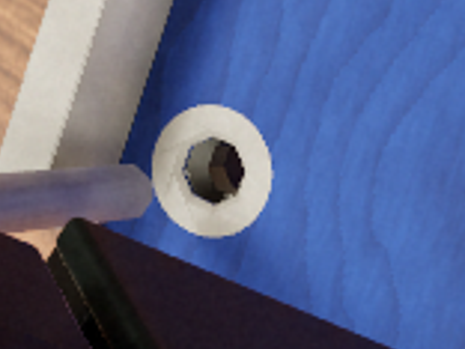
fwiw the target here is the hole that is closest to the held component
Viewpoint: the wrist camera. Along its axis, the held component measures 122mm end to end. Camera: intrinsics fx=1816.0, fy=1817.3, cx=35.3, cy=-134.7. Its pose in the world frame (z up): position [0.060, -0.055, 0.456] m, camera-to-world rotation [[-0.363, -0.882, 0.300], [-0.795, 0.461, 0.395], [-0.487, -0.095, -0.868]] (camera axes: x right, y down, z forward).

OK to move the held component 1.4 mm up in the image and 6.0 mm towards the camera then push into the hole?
Yes. It's already straight, so go ahead.
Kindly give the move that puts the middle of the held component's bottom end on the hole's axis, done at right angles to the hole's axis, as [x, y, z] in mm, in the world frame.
[-0.3, -6.1, 0.0]
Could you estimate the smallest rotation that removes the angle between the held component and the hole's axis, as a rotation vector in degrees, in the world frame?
[-1, -1, 0]
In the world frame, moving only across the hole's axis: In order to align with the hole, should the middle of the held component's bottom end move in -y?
Yes
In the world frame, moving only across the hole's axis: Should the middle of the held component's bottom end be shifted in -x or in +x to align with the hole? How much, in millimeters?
-x, 0.3 mm
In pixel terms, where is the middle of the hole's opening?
(210, 170)
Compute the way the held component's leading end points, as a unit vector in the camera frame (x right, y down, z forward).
[0.47, 0.12, 0.87]
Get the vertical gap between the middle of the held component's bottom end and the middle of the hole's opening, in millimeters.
9.7 mm
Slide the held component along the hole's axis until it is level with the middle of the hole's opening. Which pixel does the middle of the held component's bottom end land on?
(173, 186)
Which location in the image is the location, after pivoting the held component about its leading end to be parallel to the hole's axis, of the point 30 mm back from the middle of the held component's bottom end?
(34, 205)
